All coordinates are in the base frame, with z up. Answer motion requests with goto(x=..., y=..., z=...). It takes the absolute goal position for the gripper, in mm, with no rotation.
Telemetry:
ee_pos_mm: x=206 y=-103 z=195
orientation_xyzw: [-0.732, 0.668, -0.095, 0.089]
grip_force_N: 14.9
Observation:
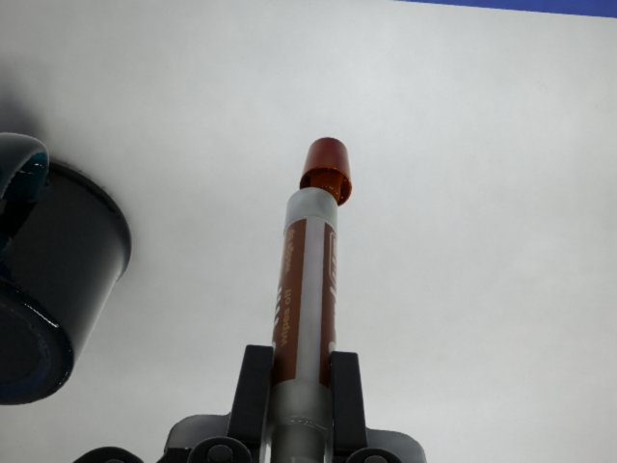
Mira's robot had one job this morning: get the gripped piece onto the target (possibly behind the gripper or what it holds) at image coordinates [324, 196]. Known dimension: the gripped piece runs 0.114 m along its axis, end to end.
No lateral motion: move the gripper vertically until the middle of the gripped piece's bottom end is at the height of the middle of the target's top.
goto(x=206, y=-103, z=192)

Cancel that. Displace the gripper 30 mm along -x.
goto(x=176, y=-103, z=195)
